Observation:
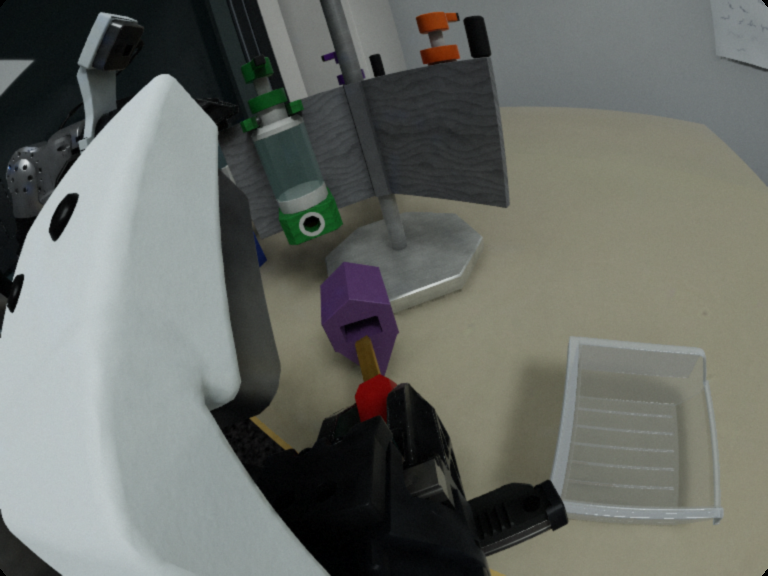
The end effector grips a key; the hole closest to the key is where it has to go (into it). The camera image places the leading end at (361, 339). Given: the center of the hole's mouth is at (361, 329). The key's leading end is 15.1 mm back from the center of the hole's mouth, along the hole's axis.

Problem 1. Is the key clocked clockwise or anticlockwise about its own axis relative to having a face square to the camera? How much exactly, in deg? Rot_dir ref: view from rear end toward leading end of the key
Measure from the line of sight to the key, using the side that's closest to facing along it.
25.1° anticlockwise
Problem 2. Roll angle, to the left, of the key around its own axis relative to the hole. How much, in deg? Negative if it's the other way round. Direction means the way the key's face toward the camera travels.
+18.8
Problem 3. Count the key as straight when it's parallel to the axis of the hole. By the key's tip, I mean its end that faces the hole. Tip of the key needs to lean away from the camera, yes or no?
Yes
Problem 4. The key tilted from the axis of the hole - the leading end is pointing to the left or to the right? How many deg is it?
3.5° left
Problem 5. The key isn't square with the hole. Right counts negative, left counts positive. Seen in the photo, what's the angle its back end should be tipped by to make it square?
3.5°
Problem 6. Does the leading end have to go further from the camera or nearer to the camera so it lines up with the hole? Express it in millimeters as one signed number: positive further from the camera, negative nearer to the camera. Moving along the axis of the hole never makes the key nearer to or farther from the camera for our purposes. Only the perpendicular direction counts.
+6.7
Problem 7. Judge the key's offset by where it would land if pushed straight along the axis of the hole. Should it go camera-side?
No.
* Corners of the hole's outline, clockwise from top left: (339, 326), (377, 315), (383, 332), (346, 343)
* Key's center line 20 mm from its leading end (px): (369, 368)
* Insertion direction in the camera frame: [-0.17, -0.56, 0.81]
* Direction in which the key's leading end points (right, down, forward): [-0.24, -0.64, 0.73]
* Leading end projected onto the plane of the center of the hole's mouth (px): (358, 321)
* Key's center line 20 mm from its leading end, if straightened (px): (366, 365)
